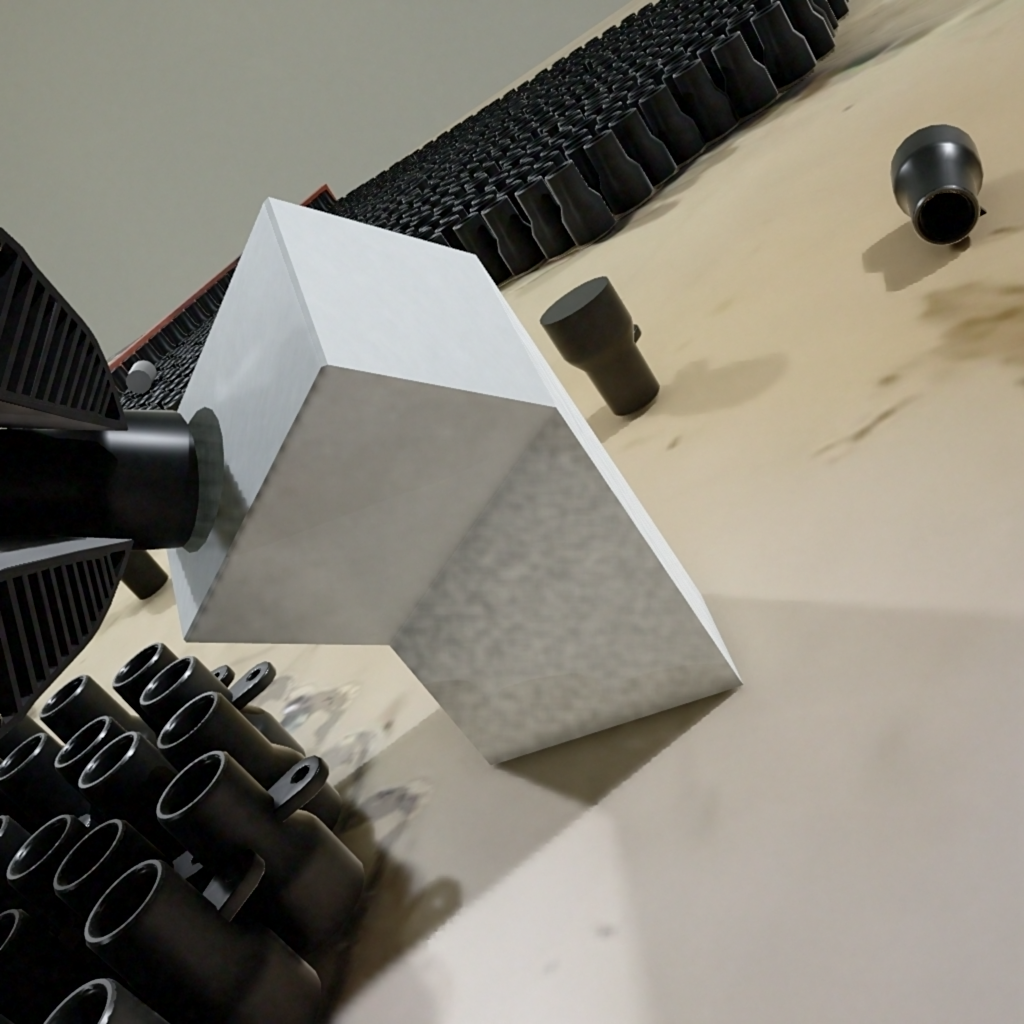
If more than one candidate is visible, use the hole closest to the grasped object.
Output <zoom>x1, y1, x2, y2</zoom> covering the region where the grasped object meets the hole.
<zoom>0, 280, 320, 600</zoom>
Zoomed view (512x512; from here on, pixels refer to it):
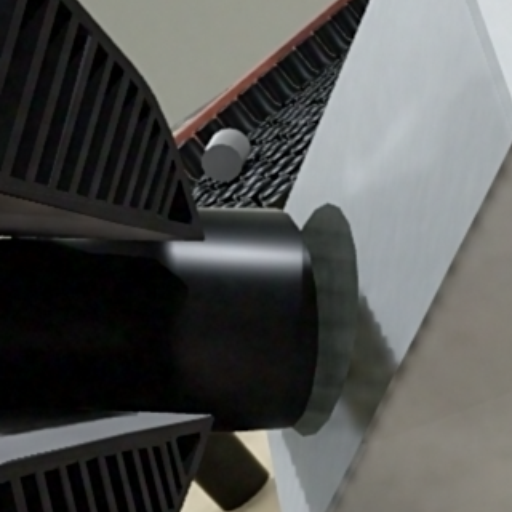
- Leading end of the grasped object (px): (279, 319)
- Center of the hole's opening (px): (315, 319)
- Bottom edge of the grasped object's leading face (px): (281, 429)
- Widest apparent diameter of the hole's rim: 233 px
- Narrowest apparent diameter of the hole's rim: 78 px
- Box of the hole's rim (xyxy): [277, 203, 358, 435]
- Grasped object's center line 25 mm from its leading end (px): (53, 324)
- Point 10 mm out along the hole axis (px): (229, 310)
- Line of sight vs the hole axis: 71°
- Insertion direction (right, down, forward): [0.81, 0.09, 0.58]
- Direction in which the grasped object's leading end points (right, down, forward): [0.80, -0.04, 0.60]
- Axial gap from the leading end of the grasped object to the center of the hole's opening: 2.5 mm
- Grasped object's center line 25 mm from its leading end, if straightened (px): (53, 295)

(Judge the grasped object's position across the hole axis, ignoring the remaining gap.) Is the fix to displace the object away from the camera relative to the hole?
No

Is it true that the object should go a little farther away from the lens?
No

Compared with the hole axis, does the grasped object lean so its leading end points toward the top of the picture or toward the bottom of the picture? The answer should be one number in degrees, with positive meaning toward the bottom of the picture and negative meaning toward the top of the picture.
-7

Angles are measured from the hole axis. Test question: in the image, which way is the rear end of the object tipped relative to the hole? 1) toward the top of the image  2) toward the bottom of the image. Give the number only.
2

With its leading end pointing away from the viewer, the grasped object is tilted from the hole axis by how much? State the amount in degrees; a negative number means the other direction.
1
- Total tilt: 7°
